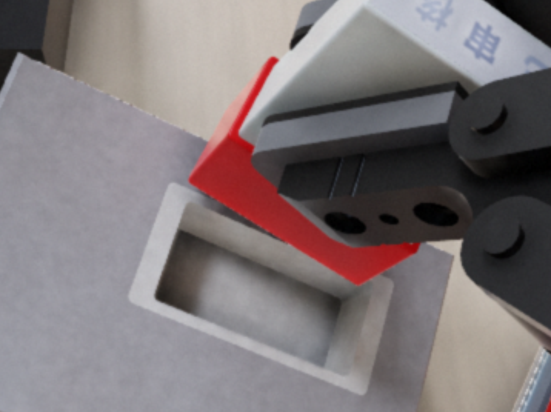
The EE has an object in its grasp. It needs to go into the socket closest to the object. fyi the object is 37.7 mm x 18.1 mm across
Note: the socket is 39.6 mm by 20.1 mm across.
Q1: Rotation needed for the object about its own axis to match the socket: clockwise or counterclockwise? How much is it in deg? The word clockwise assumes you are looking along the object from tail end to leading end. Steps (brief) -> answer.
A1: Across its leading end, its midline runs from (207, 143) to (376, 248)
Matched to the socket, that would run from (201, 155) to (380, 236)
So it's rolled about 9° clockwise
Answer: 9° counterclockwise
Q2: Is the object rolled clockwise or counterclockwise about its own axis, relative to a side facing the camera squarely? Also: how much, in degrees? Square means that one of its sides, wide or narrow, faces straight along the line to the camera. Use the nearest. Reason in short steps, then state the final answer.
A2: Across its leading end, its midline runs from (207, 143) to (376, 248)
Square to the camera, that would run from (228, 119) to (358, 274)
So it's rolled about 21° counterclockwise
Answer: 21° counterclockwise
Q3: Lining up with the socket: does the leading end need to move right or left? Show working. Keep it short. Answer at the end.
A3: Leading end at (294, 197), socket at (269, 290)
Gap along the axis ≈ 4.2 mm
Pushed straight in, it lands at (285, 204)
Its miss has a component of 14.7 px right
Scale that way ≈ 5.01 px/mm
Offset = 14.7 / 5.01 = 2.9 mm
Answer: left
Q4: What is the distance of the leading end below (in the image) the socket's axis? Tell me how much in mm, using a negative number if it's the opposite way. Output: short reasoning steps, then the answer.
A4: Leading end at (294, 197), socket at (269, 290)
Gap along the axis ≈ 4.2 mm
Pushed straight in, it lands at (285, 204)
Its miss has a component of 88.3 px up in the image
Scale that way ≈ 5.1 px/mm
Offset = 88.3 / 5.1 = 17.3 mm
Answer: -17.3
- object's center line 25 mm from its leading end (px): (352, 148)
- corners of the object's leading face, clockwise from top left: (228, 105), (393, 211), (359, 288), (185, 182)
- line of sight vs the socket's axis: 27°
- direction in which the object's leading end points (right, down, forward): [-0.43, 0.27, 0.86]
